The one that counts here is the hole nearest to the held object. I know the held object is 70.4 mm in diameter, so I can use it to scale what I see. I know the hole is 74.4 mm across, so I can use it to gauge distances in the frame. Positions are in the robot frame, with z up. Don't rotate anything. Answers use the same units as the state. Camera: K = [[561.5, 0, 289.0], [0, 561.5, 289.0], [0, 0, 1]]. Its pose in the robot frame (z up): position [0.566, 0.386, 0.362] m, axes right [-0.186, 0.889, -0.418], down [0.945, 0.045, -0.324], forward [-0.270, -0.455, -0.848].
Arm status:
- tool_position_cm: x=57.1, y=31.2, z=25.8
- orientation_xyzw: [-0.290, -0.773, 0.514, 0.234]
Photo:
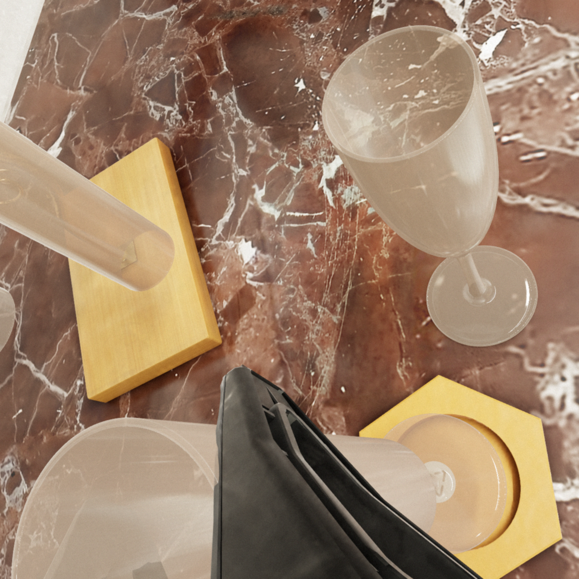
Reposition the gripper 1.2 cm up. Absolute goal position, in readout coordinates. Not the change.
x=57.1, y=31.2, z=27.0

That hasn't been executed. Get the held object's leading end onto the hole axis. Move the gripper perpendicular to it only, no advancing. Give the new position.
x=56.9, y=31.4, z=25.8
